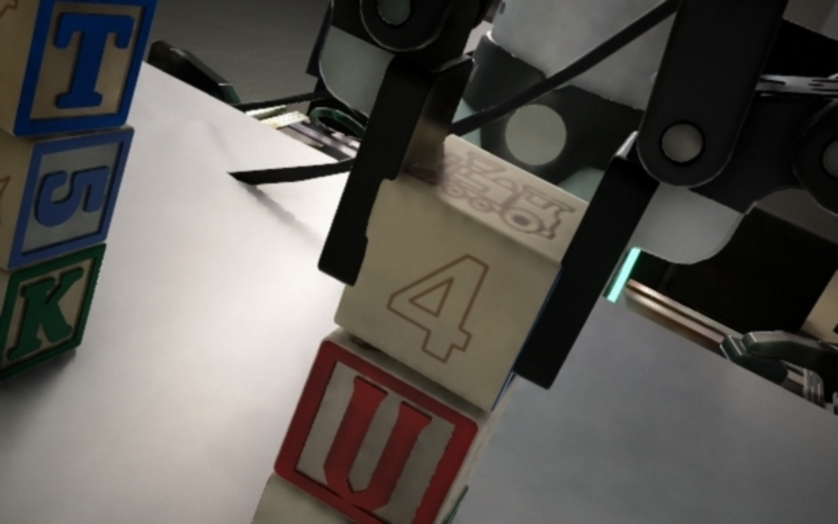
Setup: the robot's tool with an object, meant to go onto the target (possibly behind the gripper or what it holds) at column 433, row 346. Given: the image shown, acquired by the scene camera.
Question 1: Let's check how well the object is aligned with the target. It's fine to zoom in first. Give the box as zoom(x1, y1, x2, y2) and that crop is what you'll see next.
zoom(250, 60, 700, 510)
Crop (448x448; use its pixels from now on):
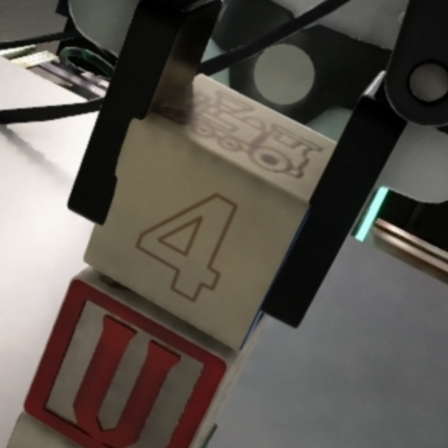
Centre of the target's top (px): (182, 285)
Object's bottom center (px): (190, 273)
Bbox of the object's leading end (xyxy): [79, 204, 289, 356]
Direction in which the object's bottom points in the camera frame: [-0.32, 0.81, 0.49]
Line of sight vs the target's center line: 63.5°
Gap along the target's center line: 2.8 mm
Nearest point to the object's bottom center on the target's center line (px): (188, 272)
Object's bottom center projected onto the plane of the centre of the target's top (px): (184, 286)
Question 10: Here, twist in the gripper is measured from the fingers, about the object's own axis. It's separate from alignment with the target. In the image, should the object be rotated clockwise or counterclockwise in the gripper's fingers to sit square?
counterclockwise
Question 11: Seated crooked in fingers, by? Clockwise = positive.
+2.0°
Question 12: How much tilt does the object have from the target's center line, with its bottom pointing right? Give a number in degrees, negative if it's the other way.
0.6
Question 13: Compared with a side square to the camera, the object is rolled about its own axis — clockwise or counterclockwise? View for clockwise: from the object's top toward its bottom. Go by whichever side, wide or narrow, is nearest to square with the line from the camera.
Clockwise
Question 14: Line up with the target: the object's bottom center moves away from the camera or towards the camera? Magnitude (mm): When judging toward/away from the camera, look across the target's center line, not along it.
Away, 0.2 mm
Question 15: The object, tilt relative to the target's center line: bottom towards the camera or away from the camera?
Away
